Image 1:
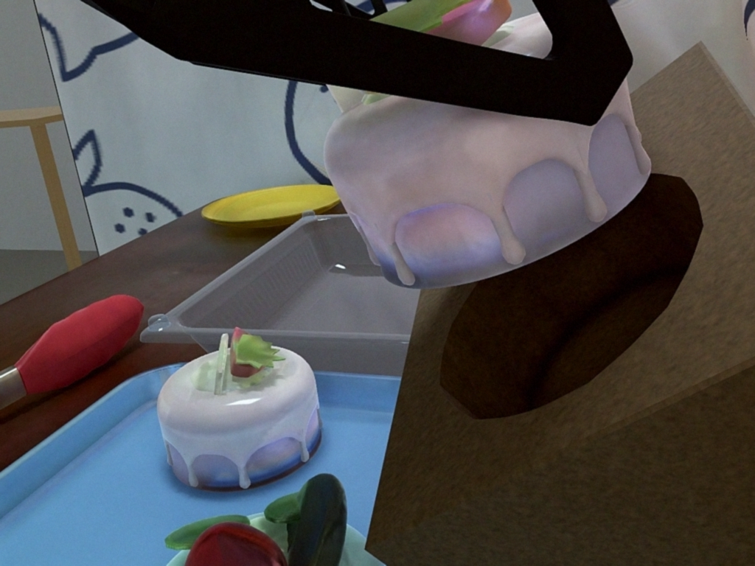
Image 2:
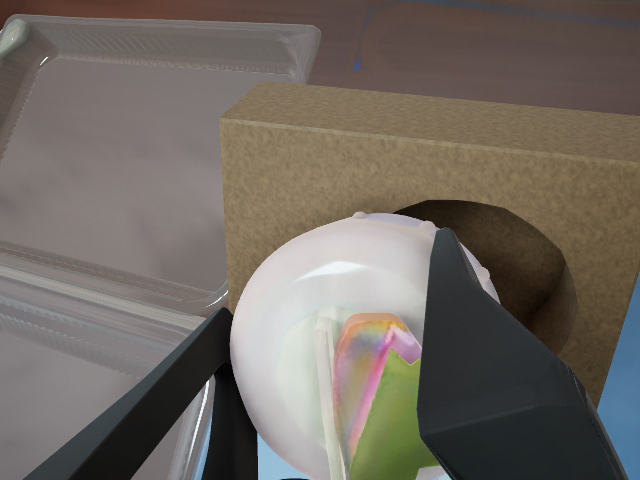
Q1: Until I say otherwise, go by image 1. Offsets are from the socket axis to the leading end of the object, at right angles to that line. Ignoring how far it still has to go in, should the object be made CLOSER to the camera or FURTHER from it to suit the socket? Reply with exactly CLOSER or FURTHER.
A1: CLOSER

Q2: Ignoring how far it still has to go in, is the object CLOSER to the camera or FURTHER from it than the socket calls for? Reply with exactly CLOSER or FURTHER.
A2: FURTHER

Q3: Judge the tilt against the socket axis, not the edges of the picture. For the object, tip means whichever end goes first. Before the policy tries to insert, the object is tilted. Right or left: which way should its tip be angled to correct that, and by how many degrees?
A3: Right, 19.6 degrees
